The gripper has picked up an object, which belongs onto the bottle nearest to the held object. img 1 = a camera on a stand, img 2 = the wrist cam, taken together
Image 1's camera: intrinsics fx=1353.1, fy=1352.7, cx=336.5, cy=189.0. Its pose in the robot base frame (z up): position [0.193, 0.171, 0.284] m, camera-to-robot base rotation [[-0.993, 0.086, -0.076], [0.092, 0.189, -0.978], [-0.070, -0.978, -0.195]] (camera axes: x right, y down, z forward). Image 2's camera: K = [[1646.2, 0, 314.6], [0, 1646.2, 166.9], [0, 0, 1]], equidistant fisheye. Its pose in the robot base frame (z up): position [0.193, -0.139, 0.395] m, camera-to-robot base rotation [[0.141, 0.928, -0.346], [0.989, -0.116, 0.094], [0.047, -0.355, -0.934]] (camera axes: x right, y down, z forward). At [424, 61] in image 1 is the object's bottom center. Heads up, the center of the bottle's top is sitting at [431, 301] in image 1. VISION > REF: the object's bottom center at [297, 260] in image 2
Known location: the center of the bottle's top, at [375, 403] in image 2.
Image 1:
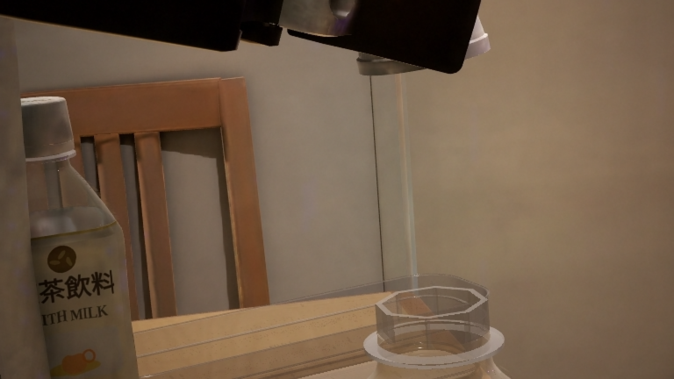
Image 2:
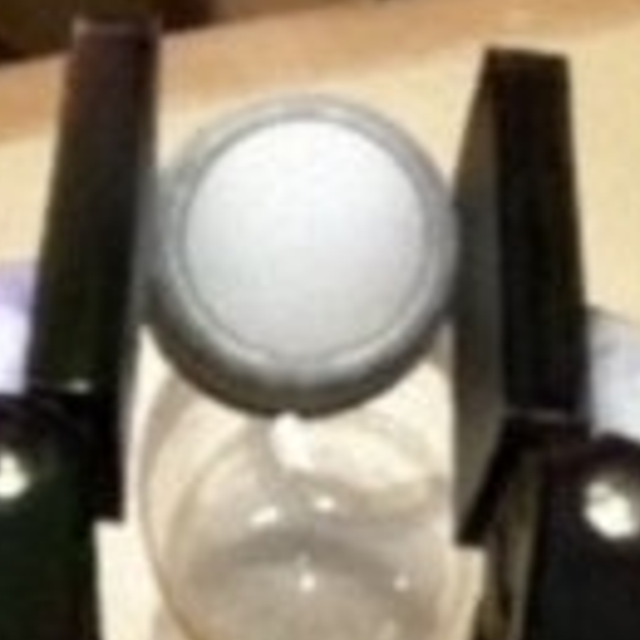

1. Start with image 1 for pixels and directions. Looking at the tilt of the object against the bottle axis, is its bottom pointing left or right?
Right

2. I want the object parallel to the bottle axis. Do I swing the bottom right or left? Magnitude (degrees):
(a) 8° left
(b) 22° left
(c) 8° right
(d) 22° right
a

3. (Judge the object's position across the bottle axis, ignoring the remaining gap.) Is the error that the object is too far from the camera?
Yes

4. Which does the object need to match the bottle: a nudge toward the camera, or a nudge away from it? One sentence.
It needs a nudge toward the camera.

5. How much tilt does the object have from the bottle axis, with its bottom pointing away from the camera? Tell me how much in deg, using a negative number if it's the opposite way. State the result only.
1
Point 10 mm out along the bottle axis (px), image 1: [428, 257]
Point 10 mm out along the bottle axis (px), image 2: [382, 385]
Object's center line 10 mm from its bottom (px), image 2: [303, 241]
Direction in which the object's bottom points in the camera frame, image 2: [-0.07, 0.21, 0.97]
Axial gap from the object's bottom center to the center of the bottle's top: 52 mm
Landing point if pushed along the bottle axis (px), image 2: [281, 389]
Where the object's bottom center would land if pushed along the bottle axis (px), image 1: [437, 286]

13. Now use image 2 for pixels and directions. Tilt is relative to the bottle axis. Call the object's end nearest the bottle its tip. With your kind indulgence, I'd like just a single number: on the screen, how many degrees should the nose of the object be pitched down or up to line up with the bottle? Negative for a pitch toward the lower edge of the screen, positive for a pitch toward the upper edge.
-8°

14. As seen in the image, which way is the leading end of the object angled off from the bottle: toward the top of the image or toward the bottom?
top

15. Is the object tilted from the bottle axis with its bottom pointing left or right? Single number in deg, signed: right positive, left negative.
-1

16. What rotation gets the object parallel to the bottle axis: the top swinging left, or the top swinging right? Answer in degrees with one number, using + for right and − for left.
-1
